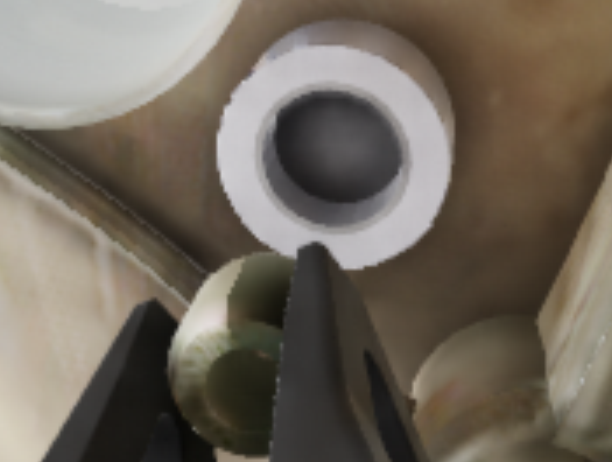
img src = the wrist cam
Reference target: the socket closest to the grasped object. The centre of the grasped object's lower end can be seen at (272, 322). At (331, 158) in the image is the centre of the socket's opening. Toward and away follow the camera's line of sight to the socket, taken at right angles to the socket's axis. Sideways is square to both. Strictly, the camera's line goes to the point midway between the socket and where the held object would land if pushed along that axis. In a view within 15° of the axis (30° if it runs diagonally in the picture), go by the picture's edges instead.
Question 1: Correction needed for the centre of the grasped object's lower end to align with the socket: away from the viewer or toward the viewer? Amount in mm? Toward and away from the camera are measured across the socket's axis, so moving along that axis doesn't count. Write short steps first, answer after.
Leading end at (272, 322), socket at (331, 158)
Gap along the axis ≈ 29.0 mm
Pushed straight in, it lands at (305, 237)
Its miss has a component of 82.9 px away from the viewer
Scale that way ≈ 5.3 px/mm
Offset = 82.9 / 5.3 = 15.6 mm
Answer: 15.6 mm toward

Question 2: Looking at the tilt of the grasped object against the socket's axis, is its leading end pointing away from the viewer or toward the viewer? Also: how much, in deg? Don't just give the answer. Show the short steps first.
Leading end at (272, 322)
10 mm back along its center line: (259, 360)
If it were straight, that would be at (258, 359)
The difference has a component of 0.3 px away from the viewer
At about 6.47 px/mm, that's 0.3 / 6.47 = 0.0 mm
Its tail end leans asin(0.0 / 10) = 0° that way
Answer: 0 degrees

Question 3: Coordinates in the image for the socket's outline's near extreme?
(356, 94)

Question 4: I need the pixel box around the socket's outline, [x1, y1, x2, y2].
[261, 89, 403, 227]
